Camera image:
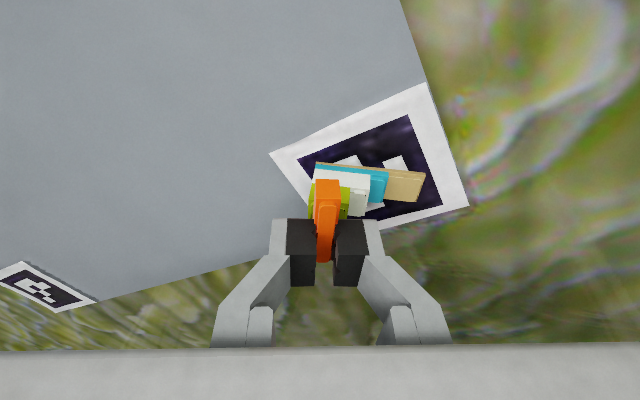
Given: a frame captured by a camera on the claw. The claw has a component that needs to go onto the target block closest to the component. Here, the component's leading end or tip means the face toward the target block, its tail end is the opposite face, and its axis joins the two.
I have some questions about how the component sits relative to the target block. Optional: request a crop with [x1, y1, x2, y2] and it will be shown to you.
[270, 120, 410, 260]
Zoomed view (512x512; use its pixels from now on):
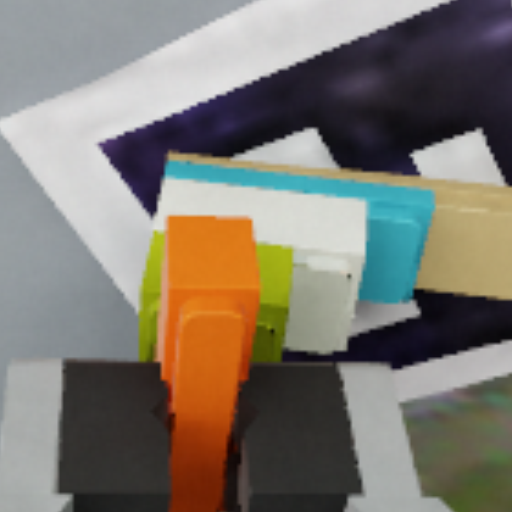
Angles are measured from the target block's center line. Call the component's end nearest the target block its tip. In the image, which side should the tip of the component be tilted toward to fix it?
Right
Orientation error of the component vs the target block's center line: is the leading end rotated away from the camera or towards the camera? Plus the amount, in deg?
1 degree away
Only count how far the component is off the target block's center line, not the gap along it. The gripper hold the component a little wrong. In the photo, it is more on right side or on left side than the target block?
Left side
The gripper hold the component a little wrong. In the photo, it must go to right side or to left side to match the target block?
Right side
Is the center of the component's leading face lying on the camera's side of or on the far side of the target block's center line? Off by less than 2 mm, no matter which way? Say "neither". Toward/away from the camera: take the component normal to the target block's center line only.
Camera's side
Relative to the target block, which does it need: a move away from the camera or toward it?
away
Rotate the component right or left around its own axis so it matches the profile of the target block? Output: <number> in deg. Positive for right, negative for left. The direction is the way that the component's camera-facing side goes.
-1
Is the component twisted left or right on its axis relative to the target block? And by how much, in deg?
1 degree right
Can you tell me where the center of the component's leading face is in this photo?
(196, 339)
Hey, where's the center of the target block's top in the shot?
(208, 361)
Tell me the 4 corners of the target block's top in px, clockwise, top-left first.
(146, 308), (278, 324), (265, 411), (143, 395)
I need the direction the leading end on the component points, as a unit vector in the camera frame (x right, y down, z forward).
[-0.04, -0.68, 0.73]
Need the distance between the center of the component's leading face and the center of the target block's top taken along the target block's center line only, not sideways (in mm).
5.4
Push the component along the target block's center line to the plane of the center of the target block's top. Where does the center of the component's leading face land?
(202, 301)
